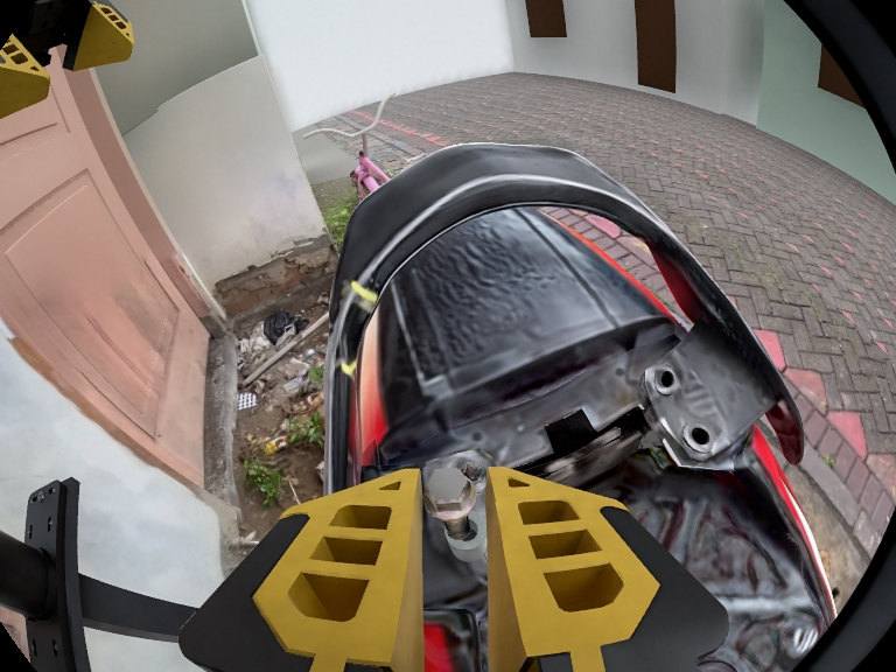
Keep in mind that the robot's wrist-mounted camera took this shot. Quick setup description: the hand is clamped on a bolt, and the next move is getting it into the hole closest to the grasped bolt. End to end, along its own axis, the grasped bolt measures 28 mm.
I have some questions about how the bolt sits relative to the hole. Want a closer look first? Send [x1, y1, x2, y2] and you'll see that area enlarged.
[380, 460, 520, 600]
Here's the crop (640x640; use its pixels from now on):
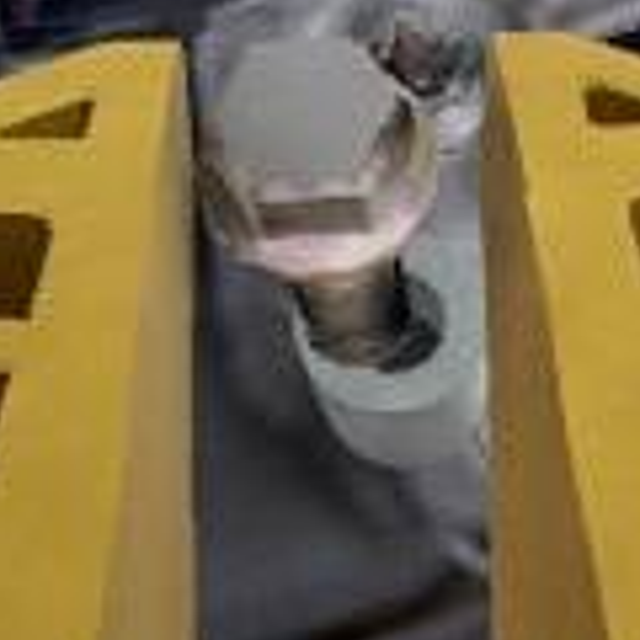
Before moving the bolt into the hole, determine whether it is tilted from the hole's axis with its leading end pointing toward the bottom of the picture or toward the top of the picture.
down
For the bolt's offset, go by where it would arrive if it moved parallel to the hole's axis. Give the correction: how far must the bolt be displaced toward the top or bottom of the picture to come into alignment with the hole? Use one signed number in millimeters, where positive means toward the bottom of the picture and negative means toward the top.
-4.9 mm
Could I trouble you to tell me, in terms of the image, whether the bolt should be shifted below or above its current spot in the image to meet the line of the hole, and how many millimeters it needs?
Above, 4.9 mm
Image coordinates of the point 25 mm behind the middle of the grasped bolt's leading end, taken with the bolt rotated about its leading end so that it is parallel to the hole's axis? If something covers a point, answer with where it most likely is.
[331, 224]
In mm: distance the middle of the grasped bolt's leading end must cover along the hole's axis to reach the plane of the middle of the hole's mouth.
Can't tell exactly from nearly end-on: roughly 13 to 27 mm. A side view would help.
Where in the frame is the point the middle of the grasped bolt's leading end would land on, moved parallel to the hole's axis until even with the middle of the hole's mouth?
[374, 380]
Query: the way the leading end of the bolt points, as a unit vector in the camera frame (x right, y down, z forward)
[0.12, 0.81, 0.58]
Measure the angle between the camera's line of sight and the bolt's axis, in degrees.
25°
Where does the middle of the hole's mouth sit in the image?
[392, 319]
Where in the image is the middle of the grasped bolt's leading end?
[358, 325]
